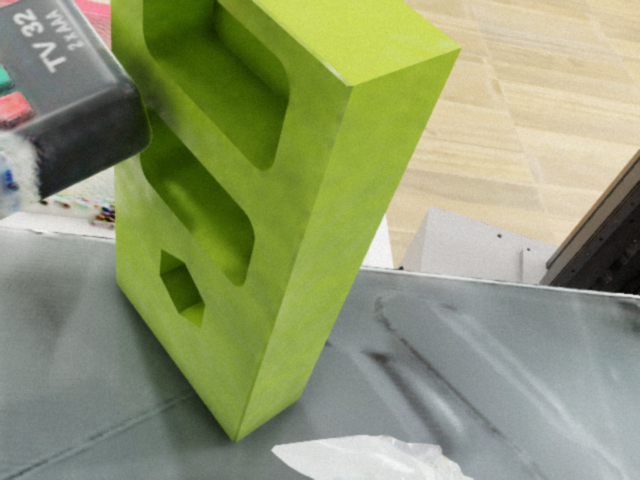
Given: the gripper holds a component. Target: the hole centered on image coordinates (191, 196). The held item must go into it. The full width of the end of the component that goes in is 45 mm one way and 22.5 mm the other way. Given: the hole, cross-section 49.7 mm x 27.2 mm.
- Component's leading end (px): [112, 63]
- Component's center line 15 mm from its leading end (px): [55, 88]
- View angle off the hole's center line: 65 degrees
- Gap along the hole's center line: 3.1 mm
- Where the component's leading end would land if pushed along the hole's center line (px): [123, 61]
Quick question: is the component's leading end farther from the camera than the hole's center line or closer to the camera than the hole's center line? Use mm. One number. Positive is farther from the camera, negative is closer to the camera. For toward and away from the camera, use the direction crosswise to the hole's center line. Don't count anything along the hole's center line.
9.9
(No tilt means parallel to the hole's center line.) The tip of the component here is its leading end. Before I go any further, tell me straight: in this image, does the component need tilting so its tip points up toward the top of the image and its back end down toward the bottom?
No
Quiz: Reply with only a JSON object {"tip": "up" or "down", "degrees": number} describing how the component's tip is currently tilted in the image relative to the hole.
{"tip": "up", "degrees": 7}
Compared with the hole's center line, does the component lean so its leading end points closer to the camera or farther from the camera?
Closer
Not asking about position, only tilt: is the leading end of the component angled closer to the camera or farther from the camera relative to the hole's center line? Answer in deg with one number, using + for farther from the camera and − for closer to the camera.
-13
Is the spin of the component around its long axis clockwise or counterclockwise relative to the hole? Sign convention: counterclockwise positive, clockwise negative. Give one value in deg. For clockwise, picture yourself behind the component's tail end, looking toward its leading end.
-1
